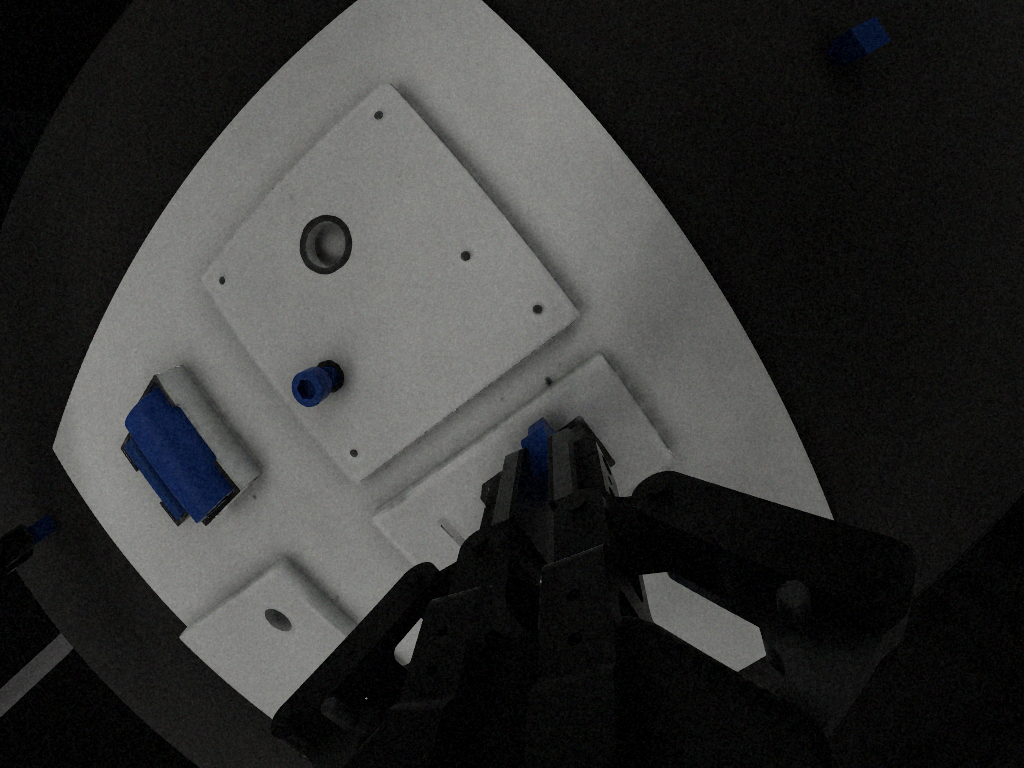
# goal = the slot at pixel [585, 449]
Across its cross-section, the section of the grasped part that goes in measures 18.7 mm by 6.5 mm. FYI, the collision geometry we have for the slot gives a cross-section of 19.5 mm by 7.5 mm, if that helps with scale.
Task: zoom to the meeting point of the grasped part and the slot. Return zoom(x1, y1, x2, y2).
zoom(450, 340, 630, 520)
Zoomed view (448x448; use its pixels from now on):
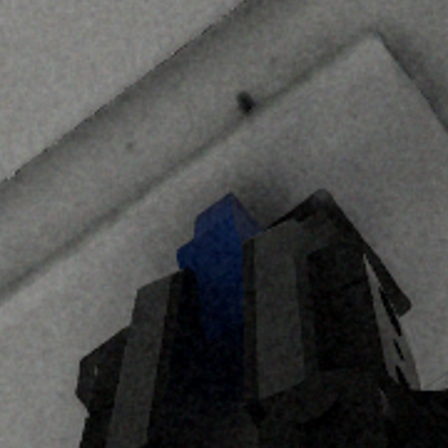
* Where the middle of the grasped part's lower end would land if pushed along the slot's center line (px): (253, 241)
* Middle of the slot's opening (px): (338, 271)
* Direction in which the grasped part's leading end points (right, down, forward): [0.07, -0.38, 0.92]
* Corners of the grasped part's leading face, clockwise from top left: (194, 216), (231, 191), (310, 282), (274, 305)
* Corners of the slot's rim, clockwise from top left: (279, 236), (321, 207), (395, 304), (354, 332)

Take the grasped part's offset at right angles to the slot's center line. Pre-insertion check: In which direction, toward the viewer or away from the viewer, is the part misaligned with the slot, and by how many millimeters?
Toward the viewer, 6.5 mm
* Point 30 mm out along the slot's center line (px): (358, 369)
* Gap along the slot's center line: 3.1 mm

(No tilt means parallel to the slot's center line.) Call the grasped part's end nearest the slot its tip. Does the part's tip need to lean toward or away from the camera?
It needs to lean away from the camera.

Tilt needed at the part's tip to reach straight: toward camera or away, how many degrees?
Away, 6°
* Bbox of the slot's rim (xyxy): [279, 207, 395, 332]
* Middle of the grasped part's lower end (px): (253, 250)
